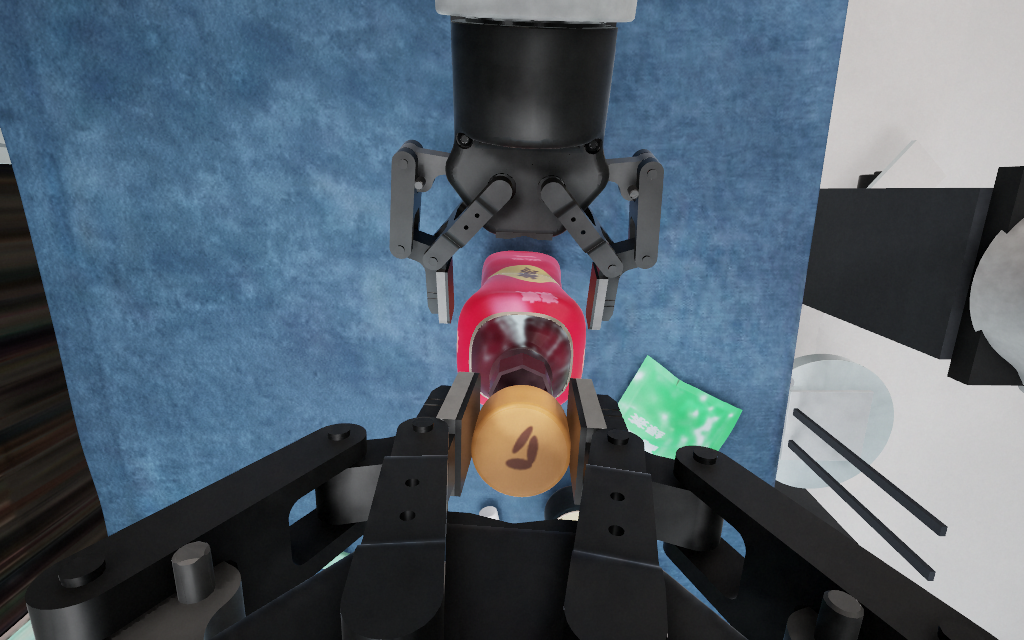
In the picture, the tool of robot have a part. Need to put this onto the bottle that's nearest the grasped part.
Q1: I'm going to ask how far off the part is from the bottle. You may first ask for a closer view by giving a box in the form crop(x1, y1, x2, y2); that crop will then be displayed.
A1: crop(420, 340, 580, 500)
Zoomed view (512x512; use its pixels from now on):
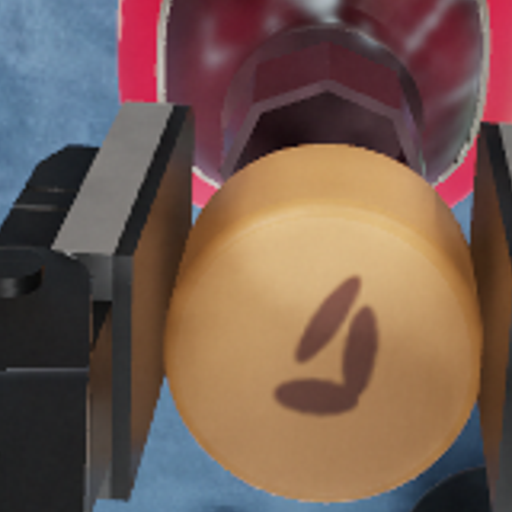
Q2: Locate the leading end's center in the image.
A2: (326, 284)
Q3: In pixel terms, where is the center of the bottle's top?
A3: (323, 176)
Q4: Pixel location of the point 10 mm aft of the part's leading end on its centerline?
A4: (324, 323)
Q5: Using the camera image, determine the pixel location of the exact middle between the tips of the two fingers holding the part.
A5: (329, 228)
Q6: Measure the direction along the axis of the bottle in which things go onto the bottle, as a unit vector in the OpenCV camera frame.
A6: [0.02, -0.26, 0.97]
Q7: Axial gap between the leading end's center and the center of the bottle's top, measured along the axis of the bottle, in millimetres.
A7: 29 mm
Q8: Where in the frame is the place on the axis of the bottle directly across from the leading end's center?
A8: (323, 290)
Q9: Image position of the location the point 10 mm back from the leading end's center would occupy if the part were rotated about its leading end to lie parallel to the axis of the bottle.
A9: (327, 333)
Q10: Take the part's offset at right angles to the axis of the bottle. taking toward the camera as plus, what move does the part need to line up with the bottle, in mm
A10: -1 mm
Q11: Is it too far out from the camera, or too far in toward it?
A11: Too far in toward the camera, 1 mm.
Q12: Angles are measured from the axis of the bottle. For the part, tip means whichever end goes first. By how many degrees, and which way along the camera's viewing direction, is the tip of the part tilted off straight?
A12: 5.8° away from the camera
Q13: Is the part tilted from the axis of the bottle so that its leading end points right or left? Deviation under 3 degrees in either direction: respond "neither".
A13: neither
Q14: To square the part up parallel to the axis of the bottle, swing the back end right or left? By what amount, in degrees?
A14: 1.3 degrees right
